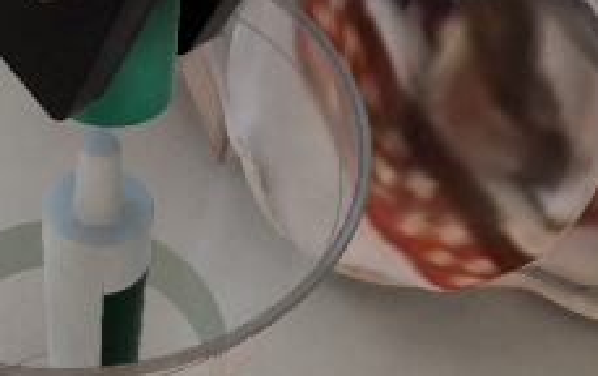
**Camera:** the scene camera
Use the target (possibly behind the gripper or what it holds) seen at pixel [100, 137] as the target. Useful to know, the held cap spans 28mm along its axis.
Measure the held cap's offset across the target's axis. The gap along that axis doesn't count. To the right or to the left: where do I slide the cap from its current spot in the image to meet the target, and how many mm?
To the left, 1.4 mm
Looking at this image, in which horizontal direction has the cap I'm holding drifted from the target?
To the right.
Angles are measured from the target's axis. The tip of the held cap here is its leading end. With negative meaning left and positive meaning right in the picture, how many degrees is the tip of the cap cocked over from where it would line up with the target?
4°
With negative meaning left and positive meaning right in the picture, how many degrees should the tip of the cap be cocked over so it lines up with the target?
-4°
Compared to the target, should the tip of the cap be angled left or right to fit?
Left.
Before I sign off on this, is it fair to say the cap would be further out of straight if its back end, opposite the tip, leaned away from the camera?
Yes
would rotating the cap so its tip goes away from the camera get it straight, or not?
yes
